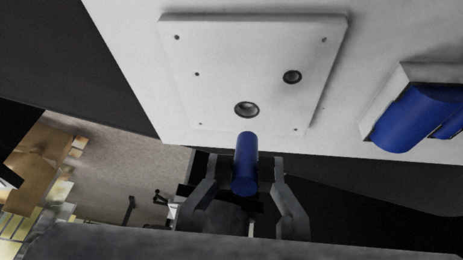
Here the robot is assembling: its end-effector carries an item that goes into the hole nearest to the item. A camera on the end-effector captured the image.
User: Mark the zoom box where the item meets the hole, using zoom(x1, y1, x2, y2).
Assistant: zoom(180, 70, 330, 220)
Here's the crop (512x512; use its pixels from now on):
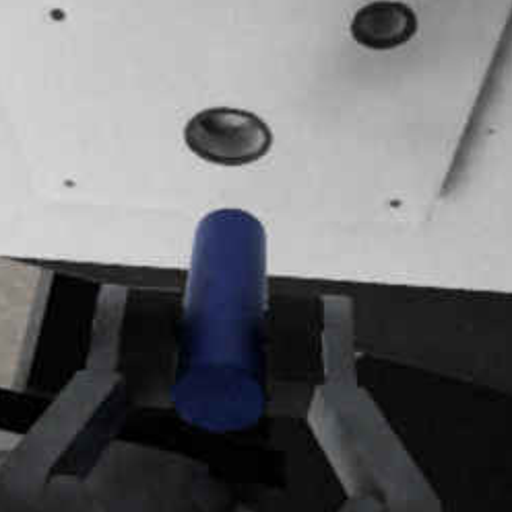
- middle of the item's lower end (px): x=230, y=237
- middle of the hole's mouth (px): x=228, y=138
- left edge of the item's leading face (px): x=194, y=234
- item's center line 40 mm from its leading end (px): x=221, y=359
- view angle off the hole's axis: 49°
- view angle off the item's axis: 34°
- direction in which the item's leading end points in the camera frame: [0.10, -0.52, 0.85]
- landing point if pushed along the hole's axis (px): x=238, y=135
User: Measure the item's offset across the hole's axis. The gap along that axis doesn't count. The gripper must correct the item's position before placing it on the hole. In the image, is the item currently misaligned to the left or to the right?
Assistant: To the right
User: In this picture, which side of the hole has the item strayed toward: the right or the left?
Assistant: It has strayed toward the right.
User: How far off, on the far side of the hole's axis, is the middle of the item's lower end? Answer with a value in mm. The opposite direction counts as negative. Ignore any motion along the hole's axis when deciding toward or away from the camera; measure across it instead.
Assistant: -1
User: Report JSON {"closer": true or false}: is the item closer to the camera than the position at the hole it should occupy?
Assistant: {"closer": true}
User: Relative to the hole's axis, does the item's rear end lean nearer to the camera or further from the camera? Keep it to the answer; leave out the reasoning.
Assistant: nearer
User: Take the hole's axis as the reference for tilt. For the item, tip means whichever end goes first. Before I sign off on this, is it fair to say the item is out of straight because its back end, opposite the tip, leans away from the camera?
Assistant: No
